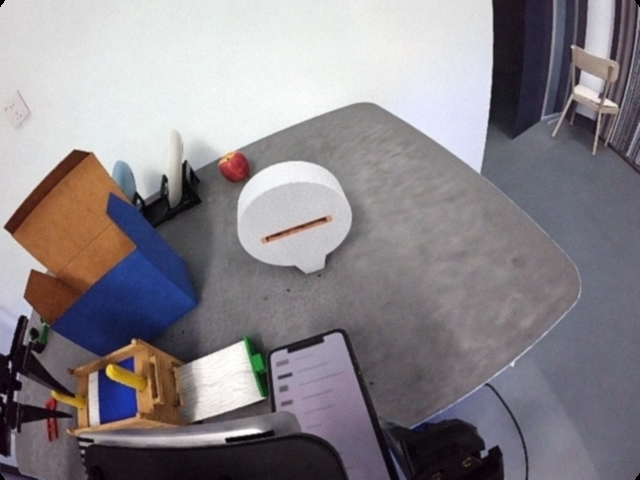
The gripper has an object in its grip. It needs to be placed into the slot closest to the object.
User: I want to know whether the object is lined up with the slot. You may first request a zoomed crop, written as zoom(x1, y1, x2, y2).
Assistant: zoom(70, 90, 460, 480)
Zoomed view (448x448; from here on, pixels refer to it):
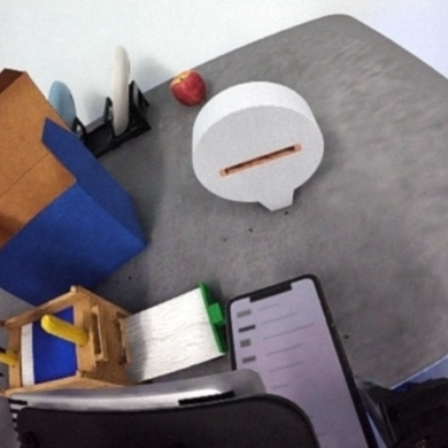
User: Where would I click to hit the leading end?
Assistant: (270, 287)
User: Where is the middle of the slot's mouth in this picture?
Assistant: (259, 160)
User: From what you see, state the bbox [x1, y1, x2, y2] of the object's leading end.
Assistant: [229, 271, 312, 302]
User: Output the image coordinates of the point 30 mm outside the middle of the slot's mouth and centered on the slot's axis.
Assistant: (264, 180)
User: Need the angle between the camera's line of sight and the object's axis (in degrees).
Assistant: 54
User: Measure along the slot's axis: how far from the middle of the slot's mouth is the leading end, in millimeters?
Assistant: 144.9 mm
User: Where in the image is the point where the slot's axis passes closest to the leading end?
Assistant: (289, 284)
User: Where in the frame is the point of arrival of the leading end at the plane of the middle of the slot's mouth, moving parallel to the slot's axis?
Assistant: (245, 162)
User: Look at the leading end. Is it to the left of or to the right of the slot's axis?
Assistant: Left
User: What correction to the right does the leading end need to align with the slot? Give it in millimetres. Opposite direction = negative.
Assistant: +15.2
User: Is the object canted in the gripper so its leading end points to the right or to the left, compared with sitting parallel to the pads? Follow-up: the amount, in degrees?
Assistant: 0°
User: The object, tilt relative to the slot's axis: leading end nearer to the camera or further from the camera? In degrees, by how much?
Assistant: 14° further
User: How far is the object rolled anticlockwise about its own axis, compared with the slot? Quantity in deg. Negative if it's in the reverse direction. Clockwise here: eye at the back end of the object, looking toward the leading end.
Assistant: 0
